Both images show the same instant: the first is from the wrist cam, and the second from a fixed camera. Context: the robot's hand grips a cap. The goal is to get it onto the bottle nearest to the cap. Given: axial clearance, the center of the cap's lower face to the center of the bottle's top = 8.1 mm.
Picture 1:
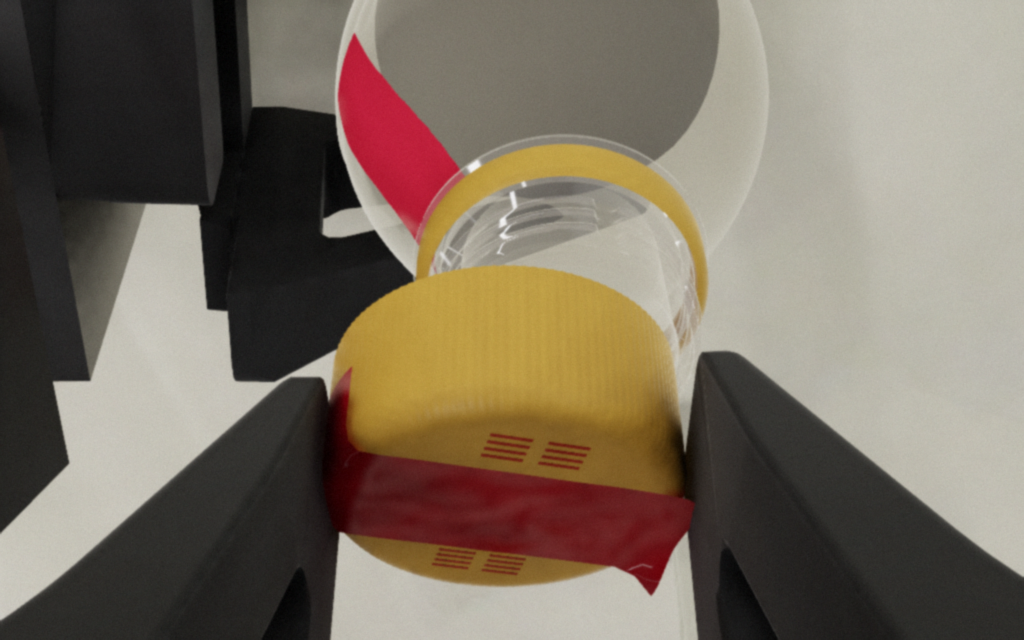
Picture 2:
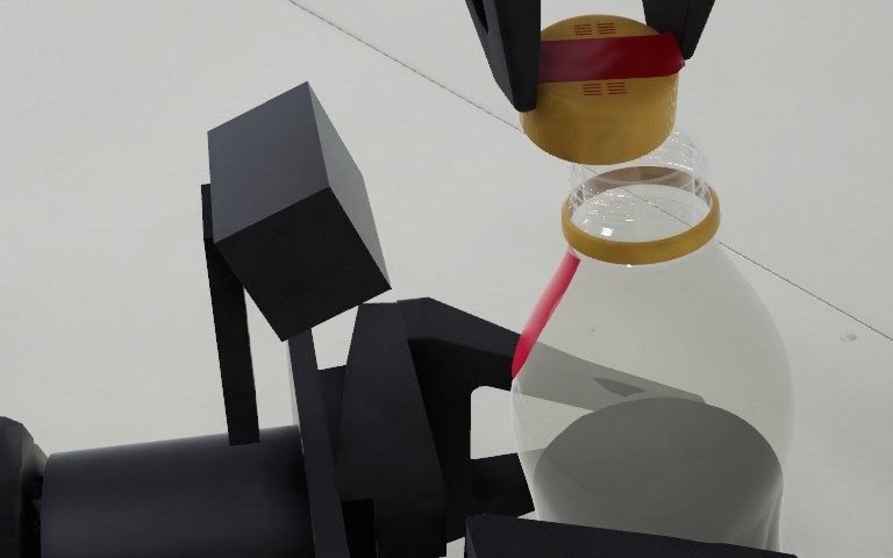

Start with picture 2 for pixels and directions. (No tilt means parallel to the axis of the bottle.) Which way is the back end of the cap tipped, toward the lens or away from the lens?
Toward the lens
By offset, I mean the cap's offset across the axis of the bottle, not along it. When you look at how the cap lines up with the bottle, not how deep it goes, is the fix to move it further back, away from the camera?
No
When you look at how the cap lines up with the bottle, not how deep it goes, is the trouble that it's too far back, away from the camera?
Yes
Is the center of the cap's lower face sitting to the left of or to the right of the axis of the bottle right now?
Left
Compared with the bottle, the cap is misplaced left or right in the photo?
Left
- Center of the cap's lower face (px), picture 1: (504, 382)
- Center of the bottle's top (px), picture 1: (565, 363)
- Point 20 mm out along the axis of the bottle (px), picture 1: (572, 516)
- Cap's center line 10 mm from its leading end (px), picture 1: (504, 479)
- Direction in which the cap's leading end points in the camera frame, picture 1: [-0.01, -0.76, 0.65]
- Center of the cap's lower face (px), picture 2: (596, 112)
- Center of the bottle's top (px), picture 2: (636, 151)
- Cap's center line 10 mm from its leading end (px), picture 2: (598, 70)
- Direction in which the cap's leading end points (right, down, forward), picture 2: [0.05, 0.67, 0.74]
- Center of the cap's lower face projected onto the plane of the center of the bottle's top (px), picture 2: (600, 149)
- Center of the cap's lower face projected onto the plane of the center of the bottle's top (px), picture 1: (505, 327)
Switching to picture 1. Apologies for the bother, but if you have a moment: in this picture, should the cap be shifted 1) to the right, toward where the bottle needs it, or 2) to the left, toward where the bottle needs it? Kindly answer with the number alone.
1
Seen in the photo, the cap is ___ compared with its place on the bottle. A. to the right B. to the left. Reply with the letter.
B
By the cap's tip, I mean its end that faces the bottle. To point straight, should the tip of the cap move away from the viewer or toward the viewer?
away
